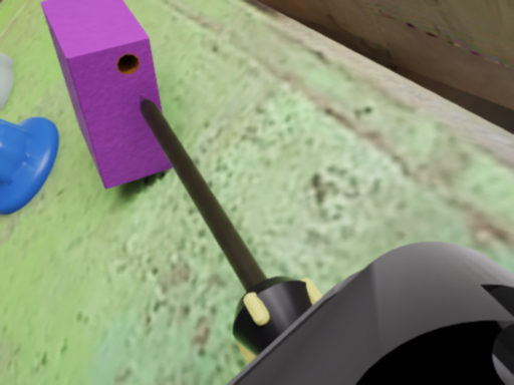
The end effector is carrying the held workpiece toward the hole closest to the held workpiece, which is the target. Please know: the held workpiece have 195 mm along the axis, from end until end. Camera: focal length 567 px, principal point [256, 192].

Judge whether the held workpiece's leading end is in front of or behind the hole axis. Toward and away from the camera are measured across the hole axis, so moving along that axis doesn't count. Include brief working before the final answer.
Leading end at [139, 94], hole at [128, 64]
Gap along the axis ≈ 7.0 mm
Pushed straight in, it lands at [133, 84]
Its miss has a component of 20.5 px away from the viewer
Scale that way ≈ 2.54 px/mm
Offset = 20.5 / 2.54 = 8.1 mm
=> behind

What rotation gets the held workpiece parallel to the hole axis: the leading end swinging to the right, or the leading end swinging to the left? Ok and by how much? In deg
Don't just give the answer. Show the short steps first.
Leading end at [139, 94]
50 mm back along its center line: [192, 180]
If it were straight, that would be at [191, 182]
The difference has a component of 1.7 px to the right
At about 3.52 px/mm, that's 1.7 / 3.52 = 0.5 mm
Its tail end leans asin(0.5 / 50) = 1° that way, so its leading end points to the left
=> right, 1°

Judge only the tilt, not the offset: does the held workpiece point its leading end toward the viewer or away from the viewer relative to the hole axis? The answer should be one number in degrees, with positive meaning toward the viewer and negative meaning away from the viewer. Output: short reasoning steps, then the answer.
If it were straight, the held workpiece would be seen about 35° from end-on
It's seen about 34° from end-on
Its tail end leans 35 - 34 = 1° toward the viewer, so its leading end points away from the viewer
=> -1
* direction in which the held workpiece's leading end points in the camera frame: [-0.44, -0.60, 0.67]
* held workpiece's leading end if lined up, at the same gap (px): [134, 73]
